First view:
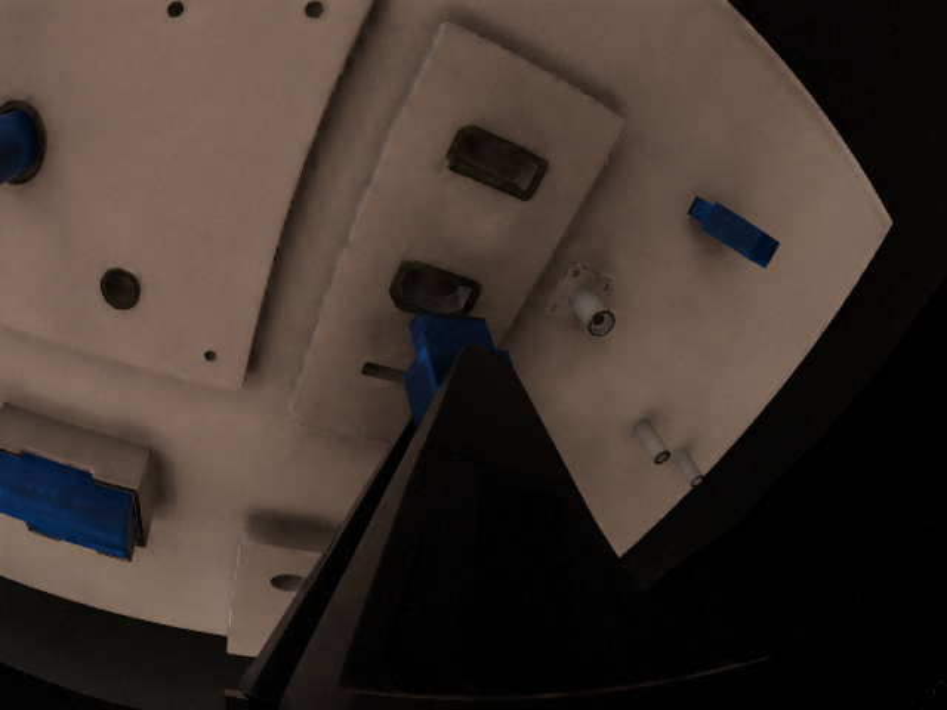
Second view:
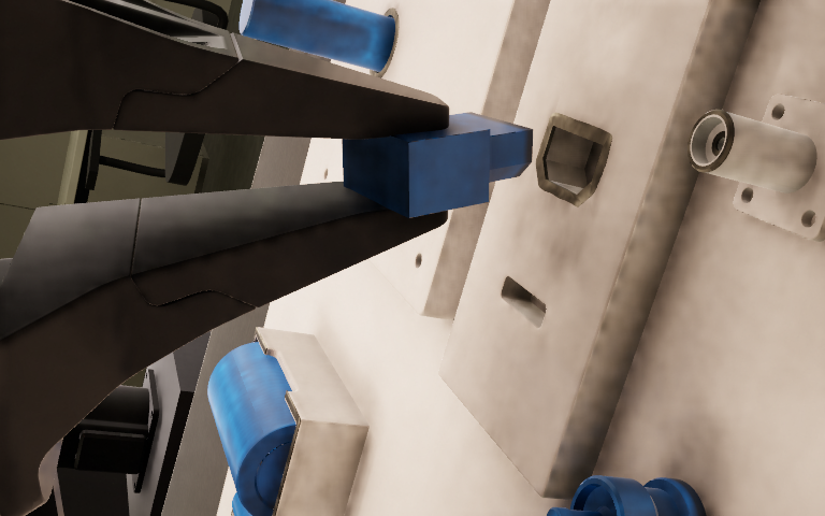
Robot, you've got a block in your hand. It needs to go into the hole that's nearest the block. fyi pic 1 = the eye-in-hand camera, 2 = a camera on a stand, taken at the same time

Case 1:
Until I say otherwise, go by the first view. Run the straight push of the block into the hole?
Not yet. Tilt the block's back end 21.9 deg toward the viewer, pivoting on its leading end. Then push it straight in.
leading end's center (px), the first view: (444, 326)
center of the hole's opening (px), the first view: (433, 294)
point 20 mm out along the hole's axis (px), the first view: (446, 338)
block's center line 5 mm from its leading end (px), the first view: (449, 343)
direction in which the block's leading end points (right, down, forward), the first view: [-0.28, -0.83, 0.49]
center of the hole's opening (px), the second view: (568, 161)
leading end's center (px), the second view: (499, 145)
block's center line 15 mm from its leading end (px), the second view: (428, 157)
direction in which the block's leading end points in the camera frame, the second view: [0.84, -0.19, 0.51]
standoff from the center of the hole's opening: 15 mm
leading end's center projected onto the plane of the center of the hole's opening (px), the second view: (569, 162)
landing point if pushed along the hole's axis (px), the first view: (434, 295)
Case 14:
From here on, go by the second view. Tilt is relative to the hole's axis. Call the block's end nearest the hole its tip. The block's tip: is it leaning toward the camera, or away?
away
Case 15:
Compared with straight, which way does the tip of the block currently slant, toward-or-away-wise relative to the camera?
Away from the camera
